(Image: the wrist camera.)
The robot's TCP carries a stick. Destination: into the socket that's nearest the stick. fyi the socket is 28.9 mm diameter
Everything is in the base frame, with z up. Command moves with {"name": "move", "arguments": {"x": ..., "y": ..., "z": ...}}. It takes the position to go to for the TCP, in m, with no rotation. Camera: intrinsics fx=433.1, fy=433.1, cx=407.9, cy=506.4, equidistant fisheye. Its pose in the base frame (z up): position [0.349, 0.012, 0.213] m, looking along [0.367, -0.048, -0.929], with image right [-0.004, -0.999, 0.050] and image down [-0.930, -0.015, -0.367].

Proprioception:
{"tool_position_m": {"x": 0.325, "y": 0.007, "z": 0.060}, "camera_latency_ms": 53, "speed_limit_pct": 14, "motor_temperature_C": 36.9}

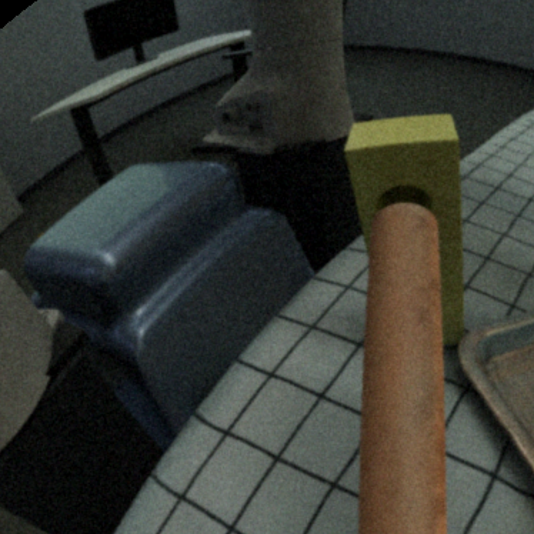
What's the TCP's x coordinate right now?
0.325 m
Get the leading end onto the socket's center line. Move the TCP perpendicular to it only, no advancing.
{"name": "move", "arguments": {"x": 0.325, "y": 0.007, "z": 0.051}}
